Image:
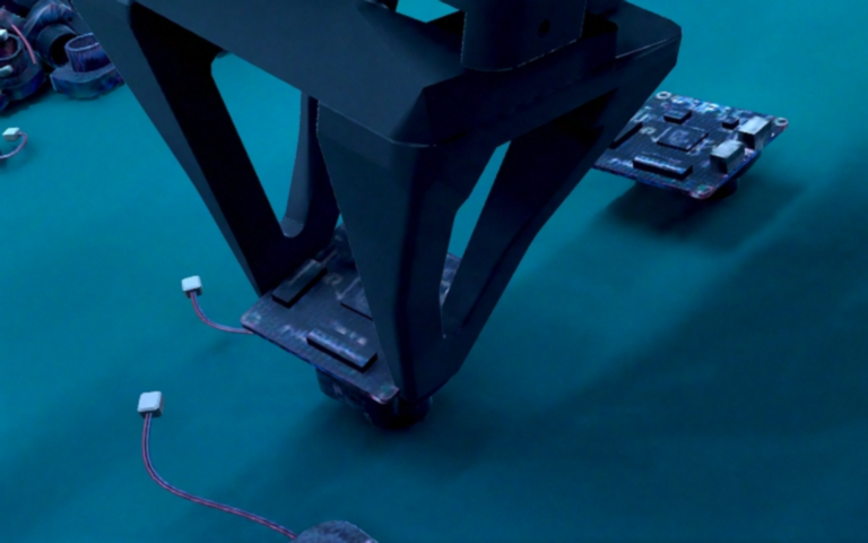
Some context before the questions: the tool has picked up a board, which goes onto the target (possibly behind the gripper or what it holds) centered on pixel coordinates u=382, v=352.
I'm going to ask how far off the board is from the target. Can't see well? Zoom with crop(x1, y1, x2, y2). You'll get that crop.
crop(140, 93, 590, 543)
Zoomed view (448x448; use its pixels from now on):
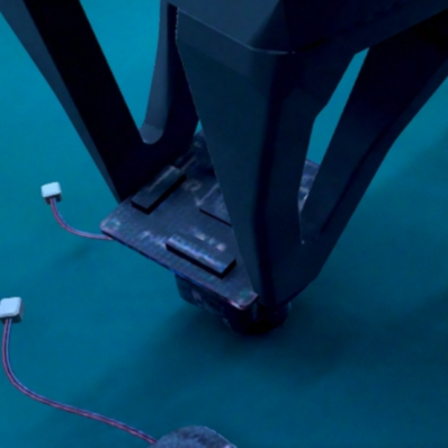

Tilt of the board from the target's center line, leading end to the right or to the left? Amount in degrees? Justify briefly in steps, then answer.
Leading end at [230, 211]
10 mm back along its center line: [224, 176]
If it were straight, that would be at [221, 170]
The difference has a component of 2.1 px to the right
At about 5.1 px/mm, that's 2.1 / 5.1 = 0.4 mm
Its upper end leans asin(0.4 / 10) = 2° that way, so its leading end points to the left
=> left, 2 deg

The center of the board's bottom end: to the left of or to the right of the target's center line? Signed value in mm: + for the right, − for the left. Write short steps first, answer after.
Leading end at [230, 211], target at [241, 258]
Gap along the axis ≈ 12.1 mm
Pushed straight on, it lands at [241, 259]
Its miss has a component of 0.7 px to the left
Scale that way ≈ 4.85 px/mm
Offset = 0.7 / 4.85 = 0.1 mm
=> -0.1

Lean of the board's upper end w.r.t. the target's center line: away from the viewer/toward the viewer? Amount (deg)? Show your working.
Leading end at [230, 211]
10 mm back along its center line: [224, 176]
If it were straight, that would be at [221, 170]
The difference has a component of 6.0 px toward the viewer
At about 2.68 px/mm, that's 6.0 / 2.68 = 2.2 mm
Its upper end leans asin(2.2 / 10) = 13° that way, so its leading end points away from the viewer
=> toward, 13 deg

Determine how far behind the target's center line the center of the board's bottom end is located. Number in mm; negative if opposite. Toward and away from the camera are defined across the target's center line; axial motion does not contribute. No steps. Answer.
-0.3
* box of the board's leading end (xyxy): [97, 122, 361, 314]
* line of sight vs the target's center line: 54 deg
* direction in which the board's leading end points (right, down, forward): [0.08, 0.70, 0.71]
